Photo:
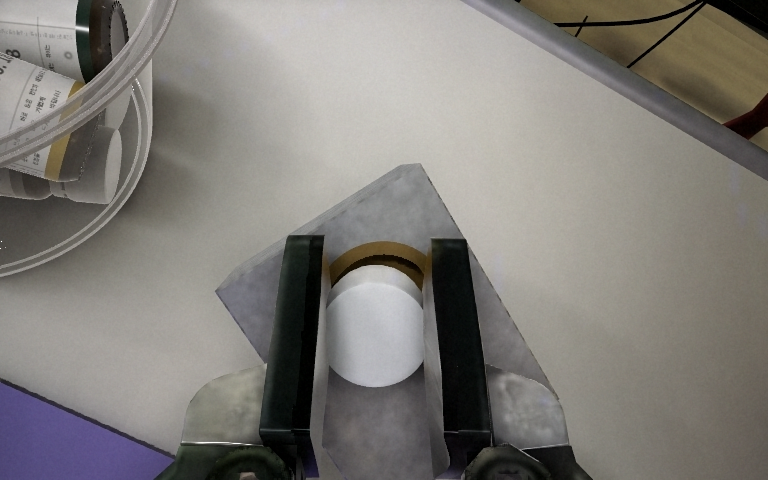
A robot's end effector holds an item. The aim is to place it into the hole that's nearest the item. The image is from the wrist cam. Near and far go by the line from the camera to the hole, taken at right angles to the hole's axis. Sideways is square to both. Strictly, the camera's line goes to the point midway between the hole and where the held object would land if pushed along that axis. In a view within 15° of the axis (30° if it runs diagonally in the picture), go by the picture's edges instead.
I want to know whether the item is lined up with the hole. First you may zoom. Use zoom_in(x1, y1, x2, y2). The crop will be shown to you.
zoom_in(280, 190, 500, 410)
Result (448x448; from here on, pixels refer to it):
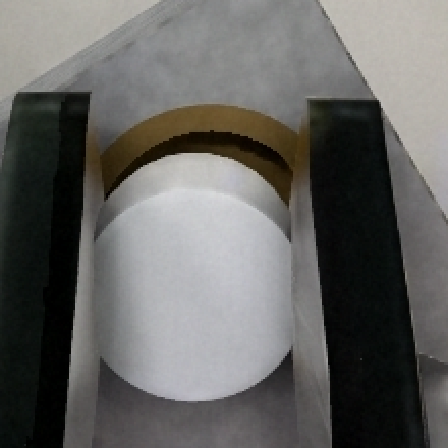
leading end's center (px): [195, 247]
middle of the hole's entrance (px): [209, 245]
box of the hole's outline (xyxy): [94, 131, 321, 355]
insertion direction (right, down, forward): [-0.12, -0.12, 0.99]
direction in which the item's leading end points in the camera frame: [0.01, -0.22, 0.97]
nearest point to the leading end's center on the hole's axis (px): [211, 250]
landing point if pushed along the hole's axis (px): [193, 241]

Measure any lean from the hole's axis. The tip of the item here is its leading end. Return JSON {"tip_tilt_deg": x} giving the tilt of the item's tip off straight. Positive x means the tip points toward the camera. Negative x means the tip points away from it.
{"tip_tilt_deg": 2.6}

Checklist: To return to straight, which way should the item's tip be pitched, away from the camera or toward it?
The tip should be pitched 2.6° away from the camera.

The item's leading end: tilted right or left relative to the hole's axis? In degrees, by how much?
right, 8.8°

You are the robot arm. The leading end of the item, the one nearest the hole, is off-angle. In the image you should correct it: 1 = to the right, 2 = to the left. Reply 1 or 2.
2

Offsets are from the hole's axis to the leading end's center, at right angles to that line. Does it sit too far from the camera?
No.

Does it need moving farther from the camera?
Yes.
